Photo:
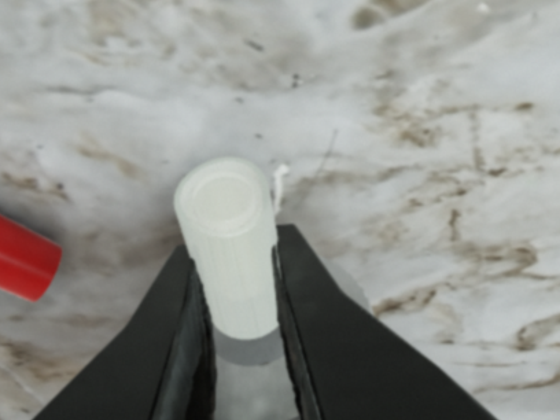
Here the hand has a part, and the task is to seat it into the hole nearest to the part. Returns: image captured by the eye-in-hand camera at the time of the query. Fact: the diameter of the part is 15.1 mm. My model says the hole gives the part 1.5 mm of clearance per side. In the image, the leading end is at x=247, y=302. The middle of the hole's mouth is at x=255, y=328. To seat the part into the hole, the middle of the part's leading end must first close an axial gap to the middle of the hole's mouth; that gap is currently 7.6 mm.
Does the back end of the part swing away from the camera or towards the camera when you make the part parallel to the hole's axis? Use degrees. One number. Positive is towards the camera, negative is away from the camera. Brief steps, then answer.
Leading end at x=247, y=302
30 mm back along its center line: x=227, y=217
If it were straight, that would be at x=219, y=180
The difference has a component of 32.7 px towards the camera
At about 4.03 px/mm, that's 32.7 / 4.03 = 8.1 mm
Its back end leans asin(8.1 / 30) = 16° that way, so its leading end points away from the camera
Answer: -16

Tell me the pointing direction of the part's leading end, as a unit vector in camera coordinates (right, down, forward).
[0.07, 0.50, 0.86]

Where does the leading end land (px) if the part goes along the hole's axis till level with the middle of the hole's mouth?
x=254, y=329

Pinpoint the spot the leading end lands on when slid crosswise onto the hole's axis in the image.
x=249, y=302

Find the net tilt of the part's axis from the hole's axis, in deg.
16
